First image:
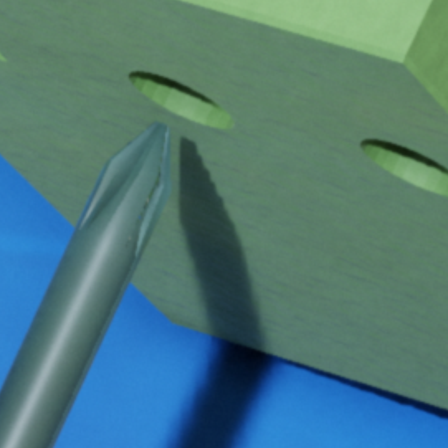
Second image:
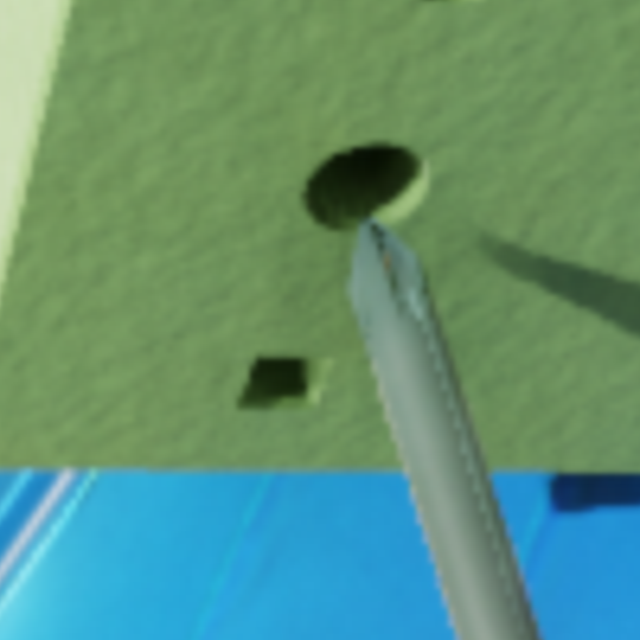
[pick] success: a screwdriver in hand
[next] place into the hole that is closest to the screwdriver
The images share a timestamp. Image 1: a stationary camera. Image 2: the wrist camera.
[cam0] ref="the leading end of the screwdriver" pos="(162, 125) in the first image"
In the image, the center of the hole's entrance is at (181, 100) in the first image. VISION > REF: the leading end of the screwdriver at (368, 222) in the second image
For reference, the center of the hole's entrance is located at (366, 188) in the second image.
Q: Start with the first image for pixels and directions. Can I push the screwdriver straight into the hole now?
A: Yes. It's lined up and straight, so guide it straight in.
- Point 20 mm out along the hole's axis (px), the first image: (81, 306)
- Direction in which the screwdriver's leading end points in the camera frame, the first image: [0.41, -0.88, 0.23]
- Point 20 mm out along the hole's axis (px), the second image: (432, 415)
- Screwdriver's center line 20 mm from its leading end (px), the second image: (440, 447)
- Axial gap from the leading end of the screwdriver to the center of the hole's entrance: 3 mm
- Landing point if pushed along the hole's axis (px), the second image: (360, 192)
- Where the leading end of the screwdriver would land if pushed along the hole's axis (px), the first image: (175, 97)
